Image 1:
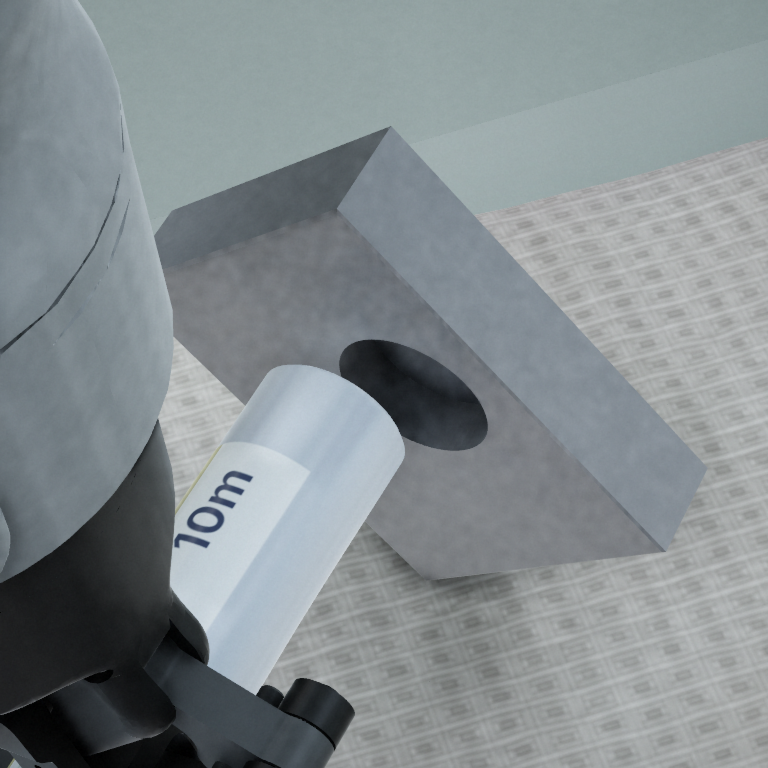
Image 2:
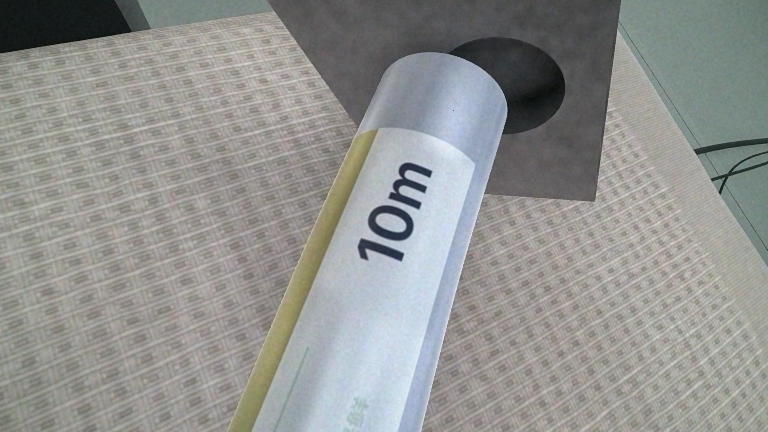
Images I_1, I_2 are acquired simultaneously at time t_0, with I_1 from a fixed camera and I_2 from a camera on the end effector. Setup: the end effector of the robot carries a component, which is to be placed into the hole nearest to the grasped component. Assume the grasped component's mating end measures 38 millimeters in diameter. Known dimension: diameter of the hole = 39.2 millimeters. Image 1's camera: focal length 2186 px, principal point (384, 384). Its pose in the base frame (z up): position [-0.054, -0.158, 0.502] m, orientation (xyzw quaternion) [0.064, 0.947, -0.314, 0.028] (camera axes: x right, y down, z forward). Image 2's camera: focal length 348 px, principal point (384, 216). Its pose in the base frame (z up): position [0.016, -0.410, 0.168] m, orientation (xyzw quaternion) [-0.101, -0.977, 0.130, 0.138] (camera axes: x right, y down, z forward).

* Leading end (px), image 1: (336, 415)
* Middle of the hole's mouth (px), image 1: (412, 396)
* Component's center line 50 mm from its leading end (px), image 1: (230, 580)
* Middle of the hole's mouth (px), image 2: (494, 93)
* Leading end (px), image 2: (441, 103)
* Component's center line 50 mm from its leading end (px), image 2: (385, 260)
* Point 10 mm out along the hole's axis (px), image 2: (487, 118)
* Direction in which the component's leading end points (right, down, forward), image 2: [0.33, -0.87, 0.36]
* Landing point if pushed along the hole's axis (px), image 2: (451, 74)
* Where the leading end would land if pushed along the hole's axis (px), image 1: (358, 379)
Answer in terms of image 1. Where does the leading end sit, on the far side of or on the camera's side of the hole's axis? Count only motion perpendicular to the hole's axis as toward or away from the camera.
Far side
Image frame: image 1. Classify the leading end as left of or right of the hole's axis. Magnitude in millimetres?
Left, 13.1 mm
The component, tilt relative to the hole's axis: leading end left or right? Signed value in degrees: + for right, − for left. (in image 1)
+1
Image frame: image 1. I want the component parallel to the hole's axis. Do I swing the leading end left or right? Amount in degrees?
Left, 1°
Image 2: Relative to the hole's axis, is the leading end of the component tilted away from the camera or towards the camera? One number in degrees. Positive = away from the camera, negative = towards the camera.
0
